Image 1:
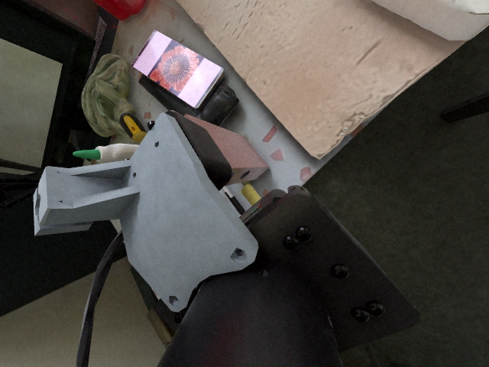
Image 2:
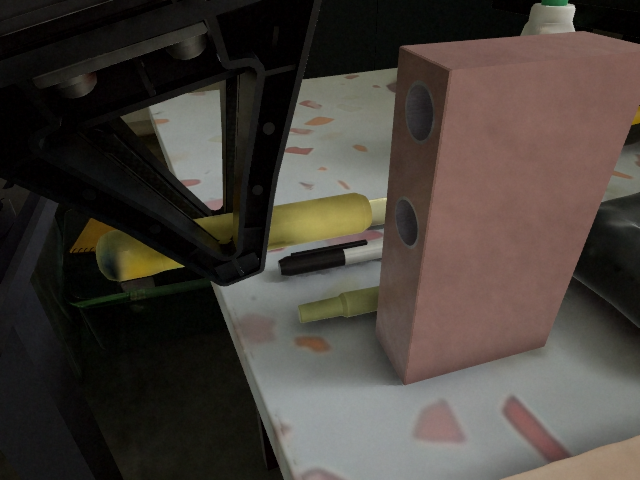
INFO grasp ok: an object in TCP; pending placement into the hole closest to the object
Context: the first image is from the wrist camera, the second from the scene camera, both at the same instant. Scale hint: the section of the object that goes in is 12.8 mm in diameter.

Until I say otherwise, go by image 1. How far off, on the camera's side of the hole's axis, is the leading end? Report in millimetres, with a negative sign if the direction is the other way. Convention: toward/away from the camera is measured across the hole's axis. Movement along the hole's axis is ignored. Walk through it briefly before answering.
Image 1: leading end at (244, 187), hole at (244, 174)
Image 2: leading end at (366, 211), hole at (406, 222)
Let g be the gap along the axis, d the offset away from image 1's camera, and s the offset to the right in image 1
s ≈ -8.4 mm
In image 1 it looks 10.1 mm out along the axis: 0.97 g + 0.24 d + 0.01 s = 10.1
In image 2 it looks -5.9 mm across the axis (down is positive): 0.52 d + 0.85 s = -5.9
Solving: g = 9.9 mm, d = 2.4 mm
=> -2.4
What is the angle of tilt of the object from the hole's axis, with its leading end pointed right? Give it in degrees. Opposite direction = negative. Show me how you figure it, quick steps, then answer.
Leading end at (244, 187)
10 mm back along its center line: (250, 194)
If it were straight, that would be at (250, 194)
The difference has a component of 0.2 px right
At about 0.94 px/mm, that's 0.2 / 0.94 = 0.2 mm
Its back end leans asin(0.2 / 10) = 1° that way, so its leading end points left
=> -1
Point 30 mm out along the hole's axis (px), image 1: (262, 197)
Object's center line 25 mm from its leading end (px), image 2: (289, 224)
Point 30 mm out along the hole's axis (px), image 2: (312, 240)
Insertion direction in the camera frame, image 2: [0.95, -0.18, 0.24]
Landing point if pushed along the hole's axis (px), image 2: (394, 206)
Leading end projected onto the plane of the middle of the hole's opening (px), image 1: (239, 180)
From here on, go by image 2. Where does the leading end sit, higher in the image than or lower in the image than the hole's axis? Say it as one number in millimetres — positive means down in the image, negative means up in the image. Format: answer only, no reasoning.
-5.8
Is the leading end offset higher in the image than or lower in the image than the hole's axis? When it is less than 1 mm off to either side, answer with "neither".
Higher
